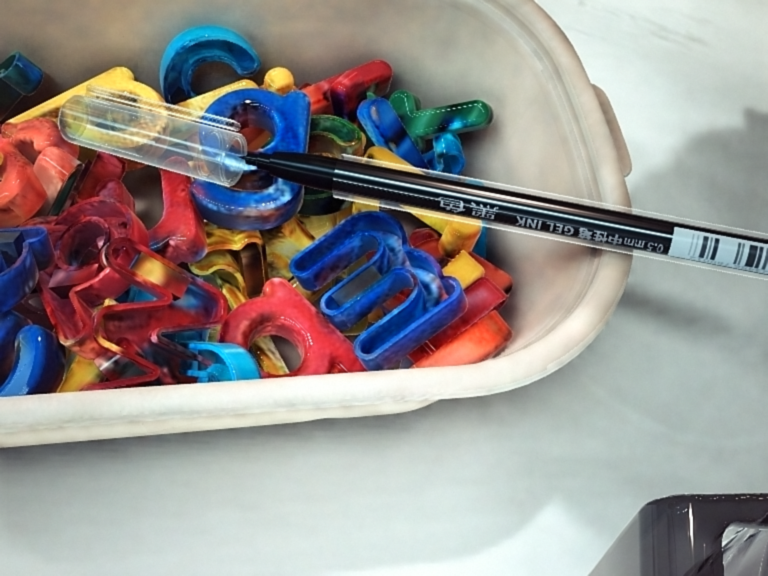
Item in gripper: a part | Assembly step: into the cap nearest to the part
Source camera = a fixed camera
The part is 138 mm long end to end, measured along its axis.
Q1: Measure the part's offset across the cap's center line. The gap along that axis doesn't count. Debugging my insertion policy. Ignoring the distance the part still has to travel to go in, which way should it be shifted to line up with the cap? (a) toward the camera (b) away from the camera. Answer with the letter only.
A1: b
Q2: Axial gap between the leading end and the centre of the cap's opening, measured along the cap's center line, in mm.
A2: 1.4 mm
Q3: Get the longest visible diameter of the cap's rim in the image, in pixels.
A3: 43 px
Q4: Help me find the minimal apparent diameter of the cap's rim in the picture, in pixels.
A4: 18 px
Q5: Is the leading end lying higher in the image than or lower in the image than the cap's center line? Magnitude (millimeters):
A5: Higher, 0.8 mm
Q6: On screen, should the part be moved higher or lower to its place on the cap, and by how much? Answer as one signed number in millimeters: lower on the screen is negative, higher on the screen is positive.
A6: -0.8 mm
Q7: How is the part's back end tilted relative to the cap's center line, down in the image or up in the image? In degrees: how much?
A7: Up, 3.7°
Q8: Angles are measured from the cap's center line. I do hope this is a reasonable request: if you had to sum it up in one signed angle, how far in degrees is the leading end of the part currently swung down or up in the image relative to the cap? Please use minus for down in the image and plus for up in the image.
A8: -3.7°
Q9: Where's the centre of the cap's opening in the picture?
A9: (235, 160)
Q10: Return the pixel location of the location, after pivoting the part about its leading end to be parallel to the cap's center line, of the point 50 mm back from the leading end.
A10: (493, 223)
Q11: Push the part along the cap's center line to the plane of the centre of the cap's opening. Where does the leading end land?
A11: (230, 154)
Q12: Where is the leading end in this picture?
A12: (237, 156)
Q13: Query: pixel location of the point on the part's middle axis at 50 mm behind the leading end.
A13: (500, 206)
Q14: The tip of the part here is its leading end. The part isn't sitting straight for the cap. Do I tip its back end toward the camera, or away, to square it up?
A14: Toward
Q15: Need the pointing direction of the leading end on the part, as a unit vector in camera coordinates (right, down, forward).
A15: [-0.97, -0.20, 0.13]
